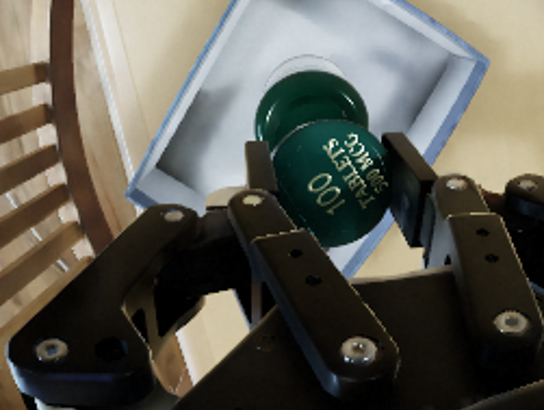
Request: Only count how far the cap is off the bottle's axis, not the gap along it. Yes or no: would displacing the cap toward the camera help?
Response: Yes

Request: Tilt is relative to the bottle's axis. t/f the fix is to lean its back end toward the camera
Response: false

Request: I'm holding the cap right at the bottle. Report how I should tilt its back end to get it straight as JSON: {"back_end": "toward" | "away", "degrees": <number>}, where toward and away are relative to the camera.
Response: {"back_end": "away", "degrees": 12}

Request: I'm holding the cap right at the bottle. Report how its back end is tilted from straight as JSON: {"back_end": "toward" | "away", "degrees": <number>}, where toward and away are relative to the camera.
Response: {"back_end": "toward", "degrees": 12}

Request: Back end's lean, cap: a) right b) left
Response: a
